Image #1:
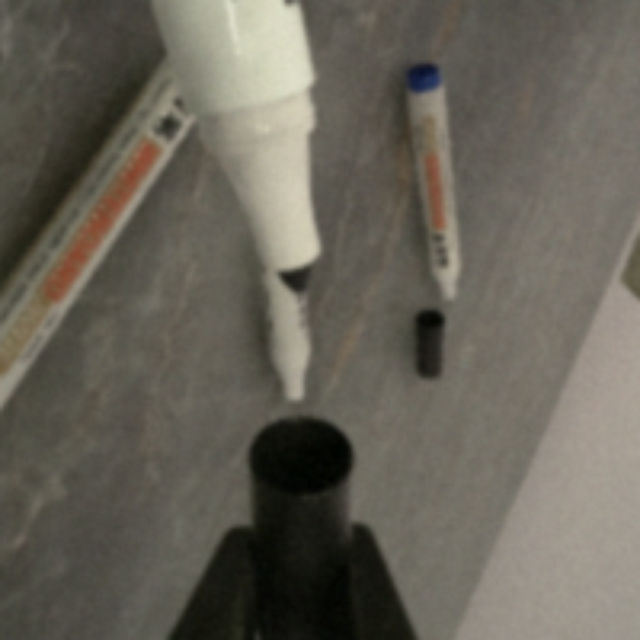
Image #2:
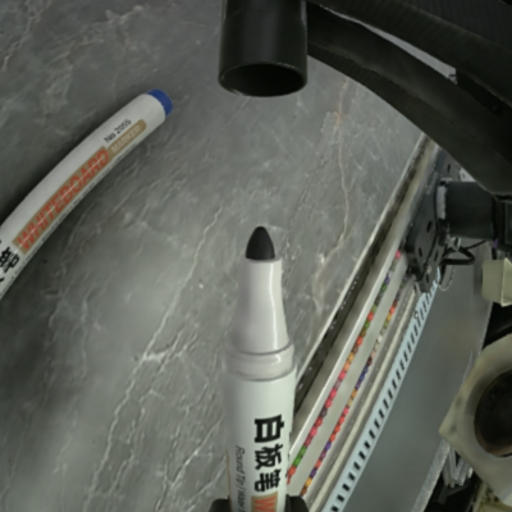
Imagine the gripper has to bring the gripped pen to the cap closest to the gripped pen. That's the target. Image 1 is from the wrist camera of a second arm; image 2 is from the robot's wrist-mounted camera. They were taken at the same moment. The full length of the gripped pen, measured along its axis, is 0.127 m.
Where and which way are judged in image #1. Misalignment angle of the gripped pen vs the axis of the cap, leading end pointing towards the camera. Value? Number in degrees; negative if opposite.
0
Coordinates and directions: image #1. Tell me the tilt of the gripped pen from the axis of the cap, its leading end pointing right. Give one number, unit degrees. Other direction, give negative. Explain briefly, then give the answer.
Leading end at [300, 292]
30 mm back along its center line: [234, 33]
If it were straight, that would be at [300, 25]
The difference has a component of 65.4 px left
At about 10.16 px/mm, that's 65.4 / 10.16 = 6.4 mm
Its rear end leans asin(6.4 / 30) = 12° that way, so its leading end points right
=> +12
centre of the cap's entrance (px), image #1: [300, 453]
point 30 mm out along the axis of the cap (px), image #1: [300, 248]
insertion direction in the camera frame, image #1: [0.00, 0.94, 0.35]
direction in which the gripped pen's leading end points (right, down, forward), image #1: [0.21, 0.91, 0.36]
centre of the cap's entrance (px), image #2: [262, 81]
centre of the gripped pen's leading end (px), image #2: [260, 226]
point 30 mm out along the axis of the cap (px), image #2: [259, 263]
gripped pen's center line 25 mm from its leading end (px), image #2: [258, 366]
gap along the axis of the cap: 24.3 mm
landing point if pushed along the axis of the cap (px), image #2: [262, 81]
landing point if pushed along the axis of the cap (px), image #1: [301, 453]
